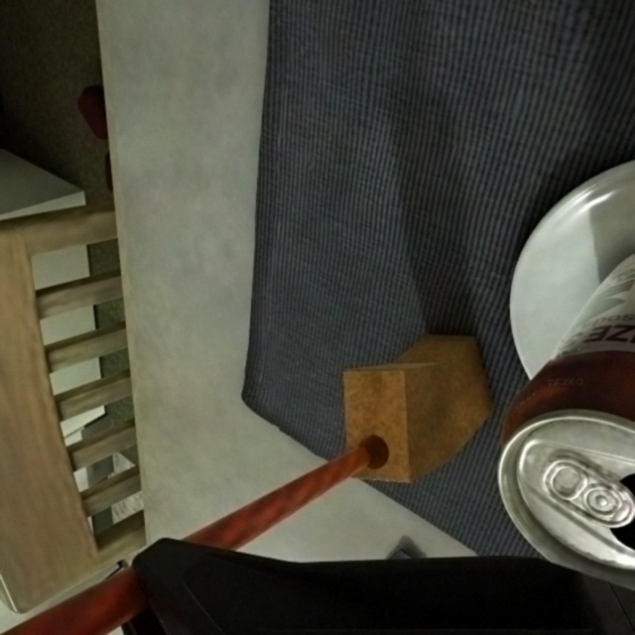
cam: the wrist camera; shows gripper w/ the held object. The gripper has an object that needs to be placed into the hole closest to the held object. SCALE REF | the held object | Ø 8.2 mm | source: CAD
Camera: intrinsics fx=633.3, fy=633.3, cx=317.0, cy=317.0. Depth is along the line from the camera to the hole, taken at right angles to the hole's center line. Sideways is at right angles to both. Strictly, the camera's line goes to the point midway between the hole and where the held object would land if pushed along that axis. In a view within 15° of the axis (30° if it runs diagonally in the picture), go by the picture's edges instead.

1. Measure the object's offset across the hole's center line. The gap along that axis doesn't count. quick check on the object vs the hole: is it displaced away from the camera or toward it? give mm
away from the camera, 2.3 mm
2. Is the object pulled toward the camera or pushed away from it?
pushed
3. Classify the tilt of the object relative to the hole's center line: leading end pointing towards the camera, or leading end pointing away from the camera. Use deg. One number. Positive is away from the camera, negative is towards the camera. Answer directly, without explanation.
9.5
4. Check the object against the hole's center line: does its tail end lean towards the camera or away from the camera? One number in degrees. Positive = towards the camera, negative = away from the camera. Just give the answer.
9.5
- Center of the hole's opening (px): [373, 451]
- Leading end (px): [360, 457]
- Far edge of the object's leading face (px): [351, 461]
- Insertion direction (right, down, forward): [0.50, 0.01, 0.86]
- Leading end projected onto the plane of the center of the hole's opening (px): [368, 454]
